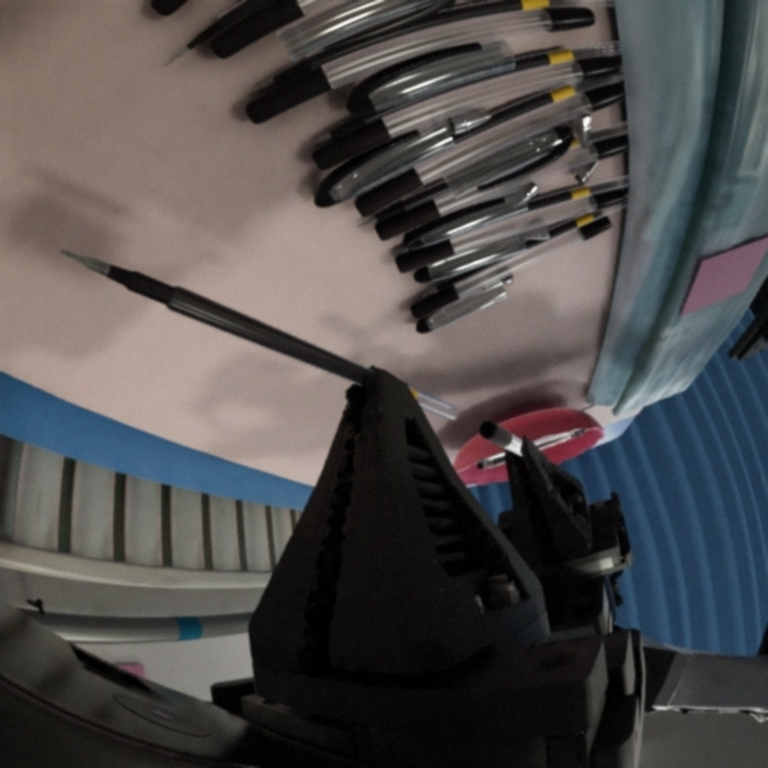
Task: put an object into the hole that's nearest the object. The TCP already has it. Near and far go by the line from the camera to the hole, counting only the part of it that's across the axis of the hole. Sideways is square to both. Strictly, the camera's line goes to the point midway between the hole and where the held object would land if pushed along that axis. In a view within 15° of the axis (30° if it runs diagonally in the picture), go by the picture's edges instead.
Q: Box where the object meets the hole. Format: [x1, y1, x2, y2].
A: [400, 370, 510, 480]
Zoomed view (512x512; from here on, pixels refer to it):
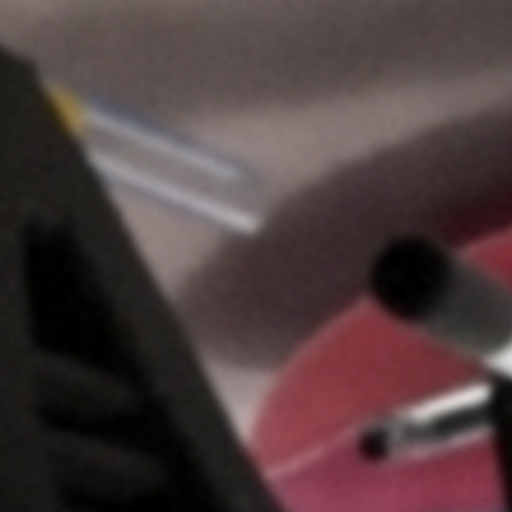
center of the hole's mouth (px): [405, 274]
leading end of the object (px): [245, 200]
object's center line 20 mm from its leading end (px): [130, 153]
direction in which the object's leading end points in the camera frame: [0.59, 0.25, 0.77]
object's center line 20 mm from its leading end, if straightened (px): [129, 132]
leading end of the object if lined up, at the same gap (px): [255, 181]
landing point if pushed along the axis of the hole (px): [397, 290]

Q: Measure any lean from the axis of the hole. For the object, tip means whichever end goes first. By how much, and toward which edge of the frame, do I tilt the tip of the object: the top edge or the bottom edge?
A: 4° toward the bottom edge

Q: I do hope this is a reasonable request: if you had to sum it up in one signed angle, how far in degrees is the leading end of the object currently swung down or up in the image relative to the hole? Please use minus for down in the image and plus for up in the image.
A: +4°

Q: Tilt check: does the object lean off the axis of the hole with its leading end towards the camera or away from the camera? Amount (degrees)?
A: away, 3°

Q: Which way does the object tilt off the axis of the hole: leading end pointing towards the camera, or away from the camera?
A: away
